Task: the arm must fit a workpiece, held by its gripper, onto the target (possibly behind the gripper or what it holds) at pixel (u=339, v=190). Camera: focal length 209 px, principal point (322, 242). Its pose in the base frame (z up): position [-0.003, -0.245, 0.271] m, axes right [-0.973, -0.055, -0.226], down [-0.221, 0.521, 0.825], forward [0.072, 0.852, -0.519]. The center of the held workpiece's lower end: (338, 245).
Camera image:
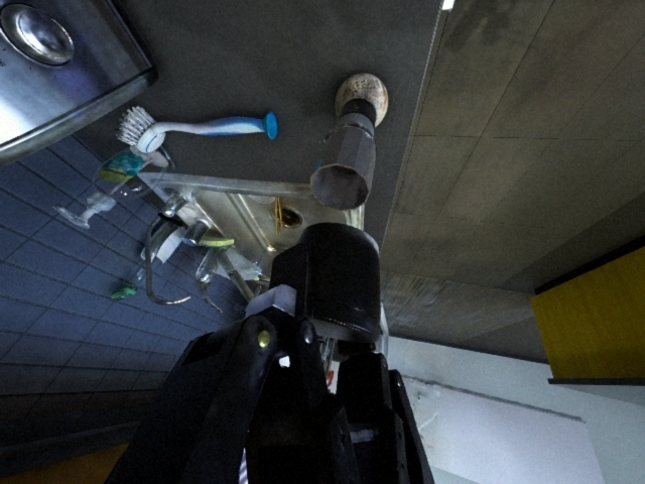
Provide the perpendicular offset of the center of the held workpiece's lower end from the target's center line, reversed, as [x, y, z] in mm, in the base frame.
[9.0, 6.3, 0.0]
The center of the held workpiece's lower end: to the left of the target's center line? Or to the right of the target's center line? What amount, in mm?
right, 8.8 mm
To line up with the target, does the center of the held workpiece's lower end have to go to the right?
no
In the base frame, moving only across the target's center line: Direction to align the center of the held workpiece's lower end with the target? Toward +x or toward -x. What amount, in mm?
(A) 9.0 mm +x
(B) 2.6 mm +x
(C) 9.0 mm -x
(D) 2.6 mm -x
A
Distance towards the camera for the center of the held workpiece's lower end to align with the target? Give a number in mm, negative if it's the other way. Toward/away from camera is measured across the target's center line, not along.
-6.6
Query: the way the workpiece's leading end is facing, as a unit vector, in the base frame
[0.00, -0.03, -1.00]
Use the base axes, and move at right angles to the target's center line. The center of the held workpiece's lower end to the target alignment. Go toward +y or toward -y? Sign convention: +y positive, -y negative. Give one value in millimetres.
6.3
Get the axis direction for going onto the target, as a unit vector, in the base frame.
[0.00, 0.00, -1.00]
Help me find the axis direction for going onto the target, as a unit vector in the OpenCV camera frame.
[0.23, -0.82, 0.52]
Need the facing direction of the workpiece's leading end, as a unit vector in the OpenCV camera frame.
[0.22, -0.84, 0.50]
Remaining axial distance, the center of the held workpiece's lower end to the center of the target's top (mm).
54.7 mm
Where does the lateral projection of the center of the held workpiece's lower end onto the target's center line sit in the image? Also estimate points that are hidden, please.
(324, 246)
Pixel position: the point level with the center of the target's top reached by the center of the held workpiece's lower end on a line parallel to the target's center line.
(351, 186)
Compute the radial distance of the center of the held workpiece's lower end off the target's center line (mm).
11.0 mm
